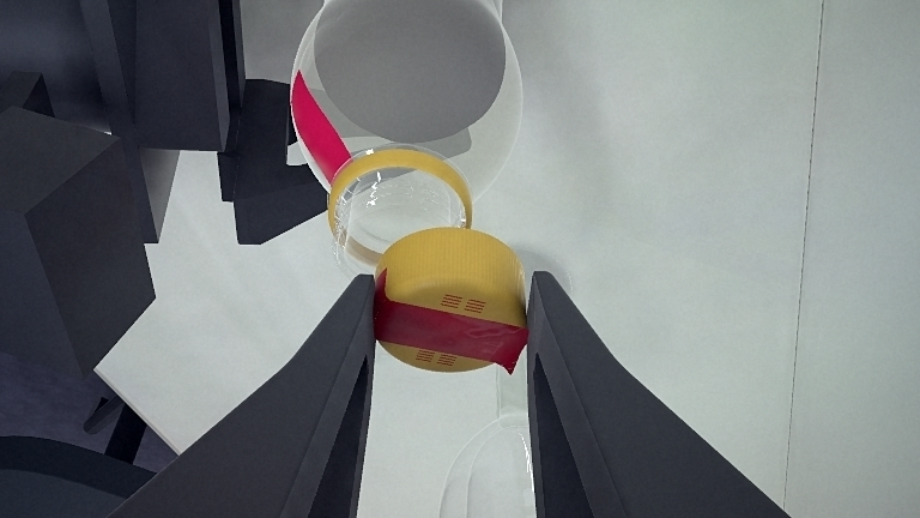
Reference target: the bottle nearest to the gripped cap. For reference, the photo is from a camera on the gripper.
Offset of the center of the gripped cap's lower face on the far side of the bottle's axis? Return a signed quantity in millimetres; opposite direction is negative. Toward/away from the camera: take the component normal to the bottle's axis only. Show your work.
Leading end at [449, 280], bottle at [398, 257]
Gap along the axis ≈ 4.7 mm
Pushed straight on, it lands at [449, 264]
Its miss has a component of 4.5 px away from the camera
Scale that way ≈ 3.59 px/mm
Offset = 4.5 / 3.59 = 1.3 mm
=> 1.3
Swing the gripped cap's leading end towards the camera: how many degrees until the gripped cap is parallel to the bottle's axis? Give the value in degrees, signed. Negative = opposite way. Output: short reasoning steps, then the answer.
If it were straight, the gripped cap would be seen about 45° from end-on
It's seen about 48° from end-on
Its rear end leans 48 - 45 = 3° away from the camera, so its leading end points towards the camera
=> -3
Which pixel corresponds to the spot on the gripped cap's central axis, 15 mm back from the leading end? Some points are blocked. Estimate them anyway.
[448, 341]
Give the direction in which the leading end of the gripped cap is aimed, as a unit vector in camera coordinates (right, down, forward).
[0.00, -0.73, 0.69]
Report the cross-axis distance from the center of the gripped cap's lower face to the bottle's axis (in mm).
10.6 mm
